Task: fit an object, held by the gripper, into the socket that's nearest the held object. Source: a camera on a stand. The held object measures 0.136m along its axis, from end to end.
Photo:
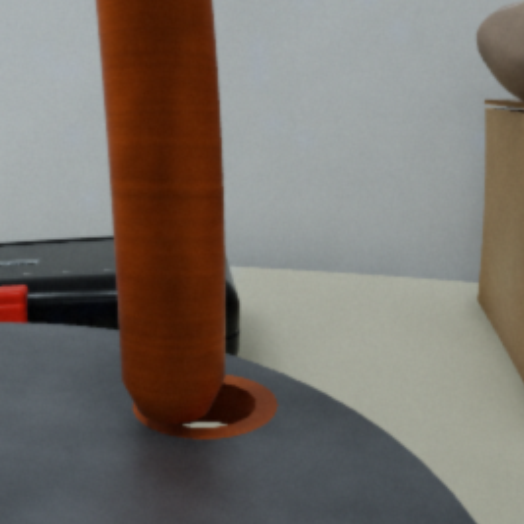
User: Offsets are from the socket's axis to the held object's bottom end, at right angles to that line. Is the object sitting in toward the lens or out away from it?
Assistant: in
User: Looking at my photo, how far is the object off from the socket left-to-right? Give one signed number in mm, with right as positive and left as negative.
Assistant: -3.8 mm
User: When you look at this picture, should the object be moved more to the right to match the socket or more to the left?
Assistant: right
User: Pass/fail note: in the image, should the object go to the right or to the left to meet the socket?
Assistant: To the right
